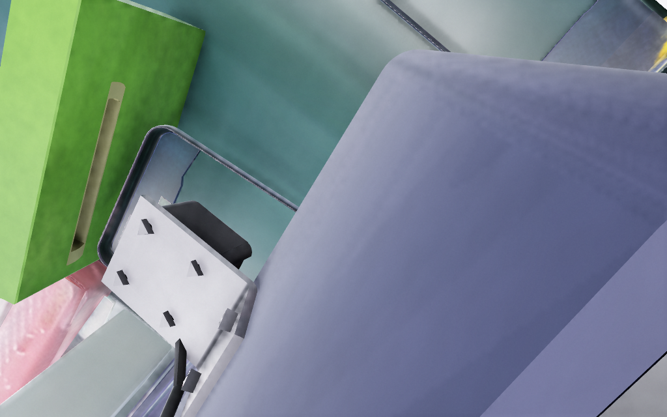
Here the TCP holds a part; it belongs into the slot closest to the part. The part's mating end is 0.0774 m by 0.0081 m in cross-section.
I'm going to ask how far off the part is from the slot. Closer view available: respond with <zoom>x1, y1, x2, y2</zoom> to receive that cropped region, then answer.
<zoom>10, 0, 300, 290</zoom>
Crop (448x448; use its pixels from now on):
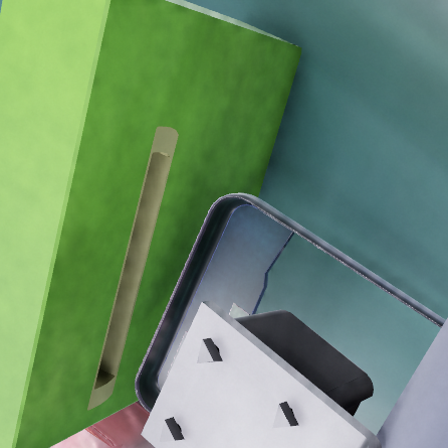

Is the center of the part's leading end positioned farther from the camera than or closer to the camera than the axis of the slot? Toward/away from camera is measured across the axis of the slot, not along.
closer

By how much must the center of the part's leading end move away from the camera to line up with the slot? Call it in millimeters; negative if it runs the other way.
3.8

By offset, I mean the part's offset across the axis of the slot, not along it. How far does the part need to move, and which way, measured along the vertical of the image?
0.8 mm toward the bottom

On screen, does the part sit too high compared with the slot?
Yes

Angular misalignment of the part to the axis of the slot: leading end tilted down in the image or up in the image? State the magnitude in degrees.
8 degrees up

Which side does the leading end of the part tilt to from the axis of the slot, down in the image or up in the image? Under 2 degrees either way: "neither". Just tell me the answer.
up

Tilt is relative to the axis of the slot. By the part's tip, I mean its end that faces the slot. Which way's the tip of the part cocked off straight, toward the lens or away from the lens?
Toward

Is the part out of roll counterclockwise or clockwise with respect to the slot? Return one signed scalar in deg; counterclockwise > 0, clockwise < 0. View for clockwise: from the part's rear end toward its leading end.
1

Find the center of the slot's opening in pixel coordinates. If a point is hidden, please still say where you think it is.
(131,275)

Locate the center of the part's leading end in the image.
(178,293)

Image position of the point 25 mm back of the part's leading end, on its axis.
(248,339)

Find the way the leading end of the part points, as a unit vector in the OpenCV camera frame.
[-0.84, -0.54, 0.02]

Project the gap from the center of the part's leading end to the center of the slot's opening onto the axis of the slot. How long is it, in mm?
17.2 mm

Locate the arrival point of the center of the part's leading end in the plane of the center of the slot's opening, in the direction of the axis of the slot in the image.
(126,269)
